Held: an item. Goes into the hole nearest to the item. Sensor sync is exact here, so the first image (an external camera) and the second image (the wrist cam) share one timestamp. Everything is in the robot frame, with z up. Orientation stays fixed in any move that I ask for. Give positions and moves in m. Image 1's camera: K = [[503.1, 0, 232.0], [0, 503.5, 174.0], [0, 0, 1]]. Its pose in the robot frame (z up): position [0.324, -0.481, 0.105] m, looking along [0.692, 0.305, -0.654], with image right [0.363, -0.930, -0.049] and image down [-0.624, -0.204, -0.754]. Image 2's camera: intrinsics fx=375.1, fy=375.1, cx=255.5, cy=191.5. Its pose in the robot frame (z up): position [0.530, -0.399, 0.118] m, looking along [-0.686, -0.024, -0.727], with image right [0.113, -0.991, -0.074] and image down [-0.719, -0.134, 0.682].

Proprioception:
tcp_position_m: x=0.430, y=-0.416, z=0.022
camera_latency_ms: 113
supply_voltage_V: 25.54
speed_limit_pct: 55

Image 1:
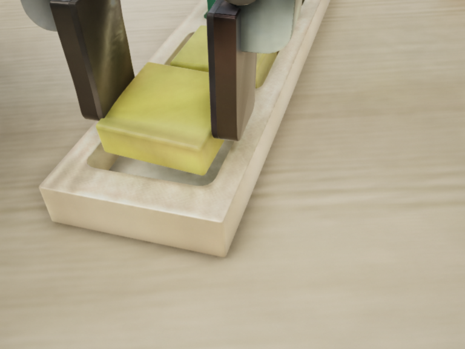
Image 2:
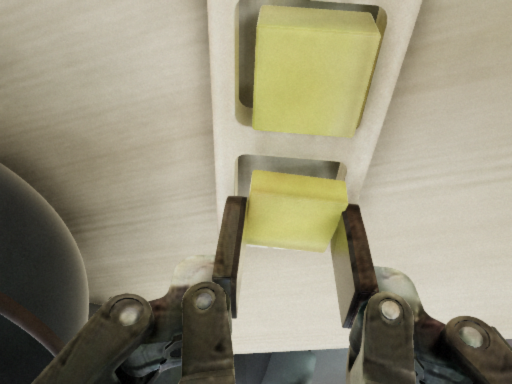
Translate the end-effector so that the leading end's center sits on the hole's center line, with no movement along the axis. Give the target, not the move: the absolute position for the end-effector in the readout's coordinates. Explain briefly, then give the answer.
Now at x=0.430, y=-0.416, z=0.022
Move by x=-0.001, y=0.002, z=0.000
x: 0.430 - 0.001 = 0.429
y: -0.416 + 0.002 = -0.414
z: 0.022 + 0.000 = 0.022
=> x=0.429, y=-0.414, z=0.022
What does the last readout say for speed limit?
55%
